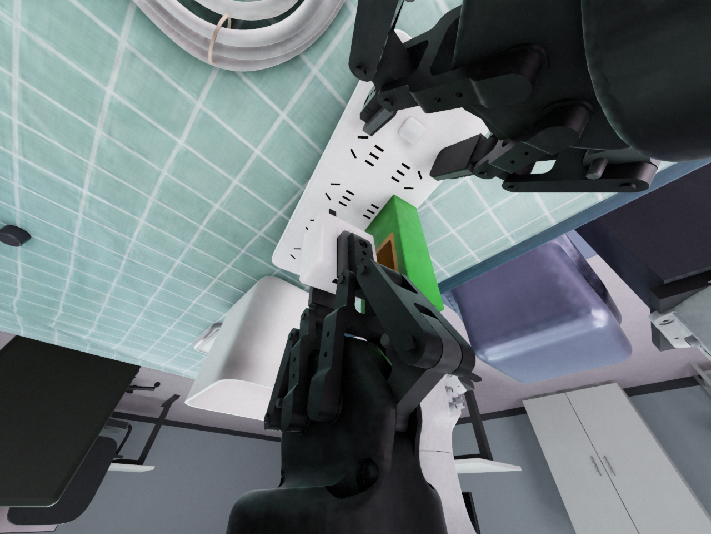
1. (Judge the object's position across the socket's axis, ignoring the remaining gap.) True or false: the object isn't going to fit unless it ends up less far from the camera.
True

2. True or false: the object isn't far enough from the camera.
False

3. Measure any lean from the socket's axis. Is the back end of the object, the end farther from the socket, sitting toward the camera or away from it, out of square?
Toward the camera
